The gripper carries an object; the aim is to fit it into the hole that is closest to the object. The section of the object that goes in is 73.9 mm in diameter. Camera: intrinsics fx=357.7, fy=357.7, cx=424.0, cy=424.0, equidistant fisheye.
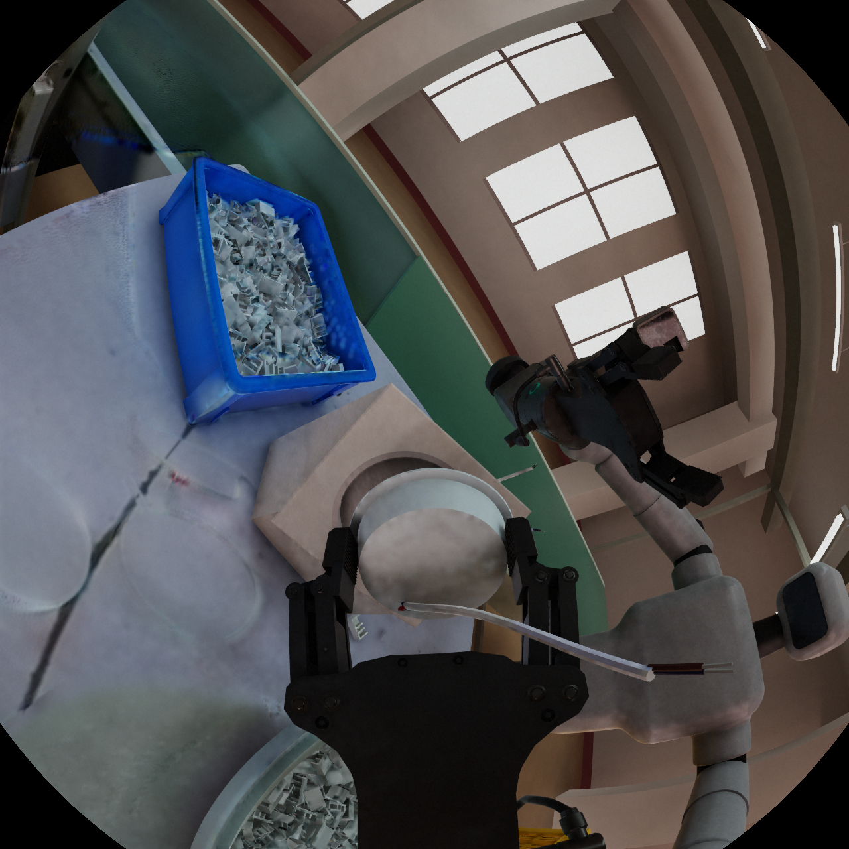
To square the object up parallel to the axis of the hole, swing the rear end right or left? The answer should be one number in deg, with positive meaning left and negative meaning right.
-7
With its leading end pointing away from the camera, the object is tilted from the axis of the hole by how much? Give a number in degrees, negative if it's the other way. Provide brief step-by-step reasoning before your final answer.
Leading end at [432, 542]
50 mm back along its center line: [437, 627]
If it were straight, that would be at [452, 604]
The difference has a component of 21.9 px farther from the camera
At about 2.37 px/mm, that's 21.9 / 2.37 = 9.2 mm
Its rear end leans asin(9.2 / 50) = 11° that way, so its leading end points closer to the camera
=> -11
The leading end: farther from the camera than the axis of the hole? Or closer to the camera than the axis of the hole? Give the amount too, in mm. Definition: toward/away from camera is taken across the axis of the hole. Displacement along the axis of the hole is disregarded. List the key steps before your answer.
Leading end at [432, 542], hole at [404, 522]
Gap along the axis ≈ 45.0 mm
Pushed straight in, it lands at [422, 509]
Its miss has a component of 8.9 px closer to the camera
Scale that way ≈ 1.65 px/mm
Offset = 8.9 / 1.65 = 5.4 mm
=> 5.4 mm closer
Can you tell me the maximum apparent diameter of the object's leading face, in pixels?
165
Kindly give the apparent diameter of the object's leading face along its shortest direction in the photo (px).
133
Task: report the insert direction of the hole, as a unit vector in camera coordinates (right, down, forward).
[-0.11, -0.09, 0.99]
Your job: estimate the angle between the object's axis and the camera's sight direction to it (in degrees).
36
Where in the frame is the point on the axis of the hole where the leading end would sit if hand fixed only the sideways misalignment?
[410, 558]
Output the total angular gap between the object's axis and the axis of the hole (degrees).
13
